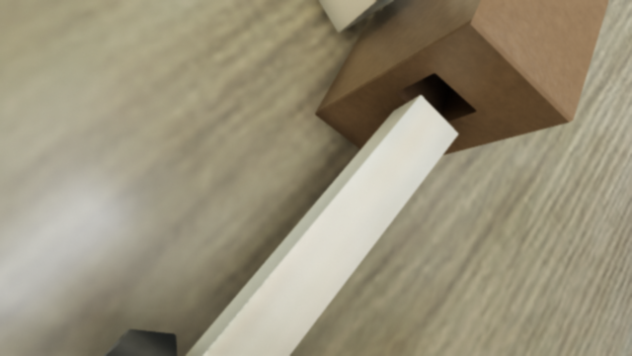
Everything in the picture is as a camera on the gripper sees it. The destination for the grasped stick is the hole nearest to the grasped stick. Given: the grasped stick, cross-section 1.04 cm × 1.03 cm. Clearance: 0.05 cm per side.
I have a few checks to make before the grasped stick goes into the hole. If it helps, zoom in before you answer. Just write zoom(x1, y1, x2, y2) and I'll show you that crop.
zoom(270, 0, 560, 290)
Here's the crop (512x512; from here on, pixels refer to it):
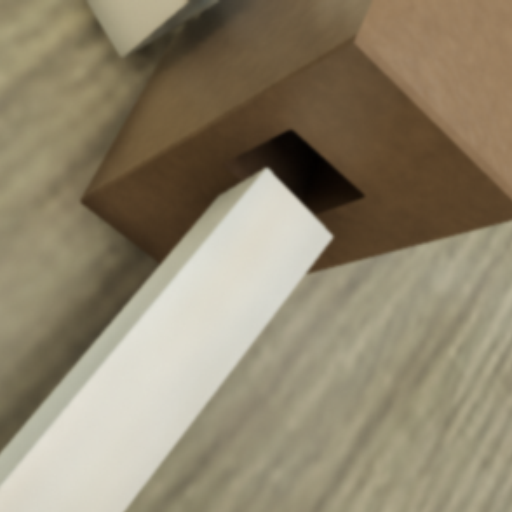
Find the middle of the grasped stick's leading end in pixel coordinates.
[274, 214]
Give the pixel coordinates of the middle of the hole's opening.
[291, 179]
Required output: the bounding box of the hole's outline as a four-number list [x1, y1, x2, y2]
[221, 128, 366, 223]
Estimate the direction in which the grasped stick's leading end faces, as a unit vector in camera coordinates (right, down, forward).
[0.62, -0.72, 0.31]
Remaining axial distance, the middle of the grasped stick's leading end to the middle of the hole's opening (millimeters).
3 mm
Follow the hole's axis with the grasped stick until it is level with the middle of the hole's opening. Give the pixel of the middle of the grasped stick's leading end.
[284, 191]
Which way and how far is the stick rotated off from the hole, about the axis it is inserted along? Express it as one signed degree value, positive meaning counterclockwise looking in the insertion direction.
+7°
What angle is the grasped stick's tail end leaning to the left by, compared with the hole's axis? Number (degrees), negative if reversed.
12
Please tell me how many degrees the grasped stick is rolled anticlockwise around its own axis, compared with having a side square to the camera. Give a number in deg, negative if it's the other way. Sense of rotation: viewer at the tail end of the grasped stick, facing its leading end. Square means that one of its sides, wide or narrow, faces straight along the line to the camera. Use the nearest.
-15
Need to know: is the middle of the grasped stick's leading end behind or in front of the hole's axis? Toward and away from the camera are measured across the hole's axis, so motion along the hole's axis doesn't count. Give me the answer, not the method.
behind
